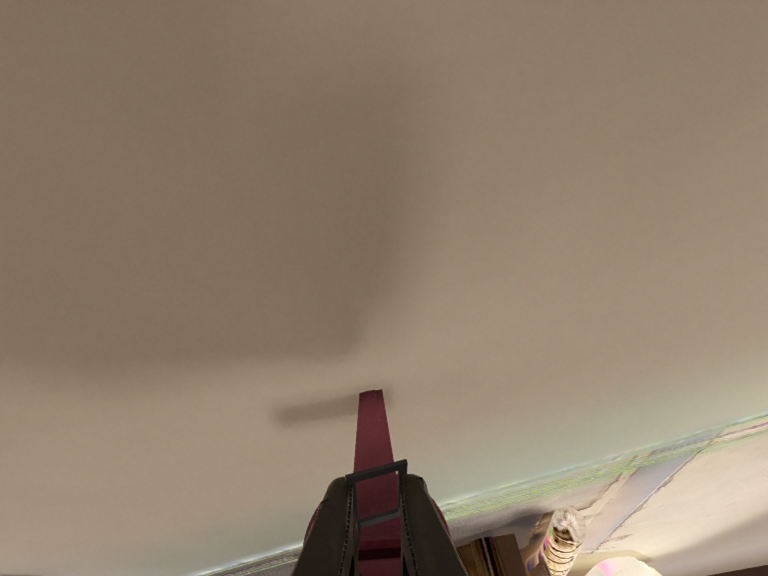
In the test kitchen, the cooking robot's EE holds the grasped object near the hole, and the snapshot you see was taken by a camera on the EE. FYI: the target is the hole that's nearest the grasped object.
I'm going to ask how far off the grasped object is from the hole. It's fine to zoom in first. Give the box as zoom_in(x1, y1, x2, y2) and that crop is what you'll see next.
zoom_in(290, 406, 460, 576)
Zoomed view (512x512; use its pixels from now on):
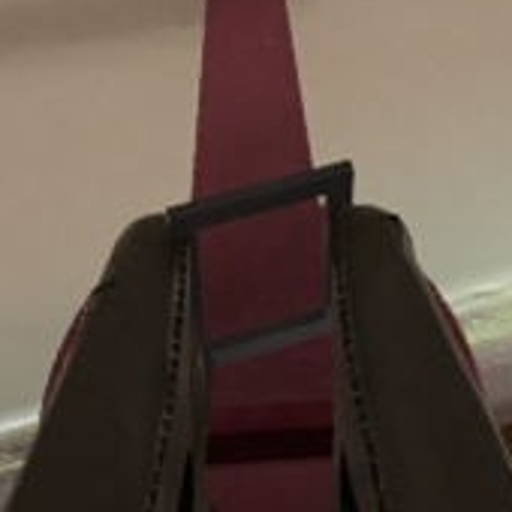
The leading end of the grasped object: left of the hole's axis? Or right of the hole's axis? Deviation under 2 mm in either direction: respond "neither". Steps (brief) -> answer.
Leading end at (265, 345), hole at (264, 432)
Gap along the axis ≈ 22.2 mm
Pushed straight in, it lands at (266, 408)
Its miss has a component of 1.2 px right
Scale that way ≈ 10.73 px/mm
Offset = 1.2 / 10.73 = 0.1 mm
So: neither
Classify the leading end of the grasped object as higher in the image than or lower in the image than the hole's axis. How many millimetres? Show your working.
Leading end at (265, 345), hole at (264, 432)
Gap along the axis ≈ 22.2 mm
Pushed straight in, it lands at (266, 408)
Its miss has a component of 23.8 px up in the image
Scale that way ≈ 12.59 px/mm
Offset = 23.8 / 12.59 = 1.9 mm
So: 1.9 mm higher
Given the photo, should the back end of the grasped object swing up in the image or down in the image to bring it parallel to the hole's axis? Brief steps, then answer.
Leading end at (265, 345)
10 mm back along its center line: (263, 266)
If it were straight, that would be at (265, 309)
The difference has a component of 45.0 px up in the image
At about 14.57 px/mm, that's 45.0 / 14.57 = 3.1 mm
Its back end leans asin(3.1 / 10) = 18° that way, so its leading end points down in the image
So: down
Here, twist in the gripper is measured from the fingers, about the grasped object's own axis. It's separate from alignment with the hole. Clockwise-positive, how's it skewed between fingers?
-15°
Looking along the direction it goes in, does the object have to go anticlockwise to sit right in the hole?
No
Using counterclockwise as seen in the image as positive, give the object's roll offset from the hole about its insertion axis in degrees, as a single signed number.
13
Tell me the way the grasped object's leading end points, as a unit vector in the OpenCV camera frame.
[0.01, 0.88, 0.47]
